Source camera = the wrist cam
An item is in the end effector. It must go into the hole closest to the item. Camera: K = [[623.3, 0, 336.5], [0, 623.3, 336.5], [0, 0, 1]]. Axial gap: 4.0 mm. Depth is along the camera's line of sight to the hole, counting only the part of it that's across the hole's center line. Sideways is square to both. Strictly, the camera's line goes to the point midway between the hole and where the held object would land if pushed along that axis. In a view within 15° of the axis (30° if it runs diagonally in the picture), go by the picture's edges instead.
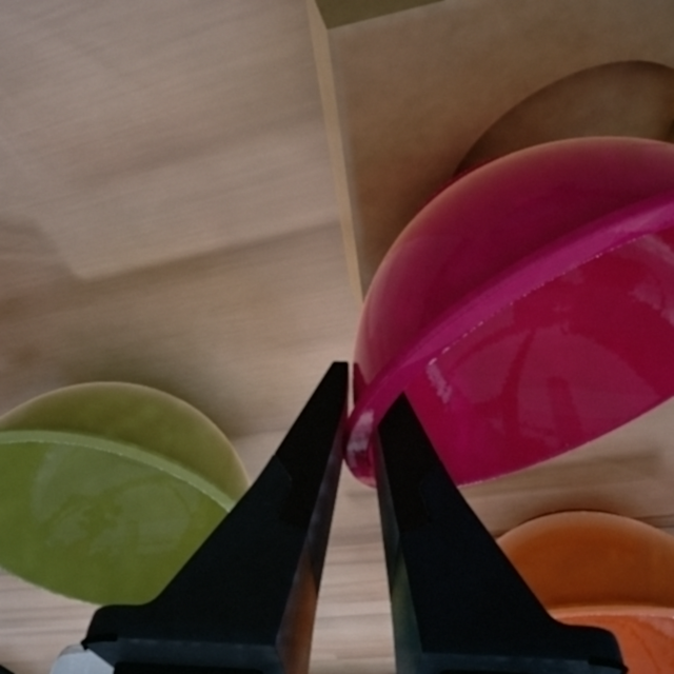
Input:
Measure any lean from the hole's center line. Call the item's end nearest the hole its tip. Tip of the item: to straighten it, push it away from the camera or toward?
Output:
Away
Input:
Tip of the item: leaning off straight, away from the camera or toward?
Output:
Toward
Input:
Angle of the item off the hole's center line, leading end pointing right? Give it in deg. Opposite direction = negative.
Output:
-4
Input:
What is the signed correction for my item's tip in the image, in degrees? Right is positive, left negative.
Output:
4°
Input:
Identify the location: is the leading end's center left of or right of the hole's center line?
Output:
left
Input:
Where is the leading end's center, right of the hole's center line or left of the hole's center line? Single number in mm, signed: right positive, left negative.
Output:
-24
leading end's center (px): x=484, y=226
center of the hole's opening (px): x=566, y=182
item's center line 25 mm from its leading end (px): x=527, y=294
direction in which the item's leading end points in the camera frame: [-0.32, -0.79, 0.52]
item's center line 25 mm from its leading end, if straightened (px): x=519, y=296
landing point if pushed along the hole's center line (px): x=478, y=216
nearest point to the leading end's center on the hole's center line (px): x=572, y=192
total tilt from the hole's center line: 5°
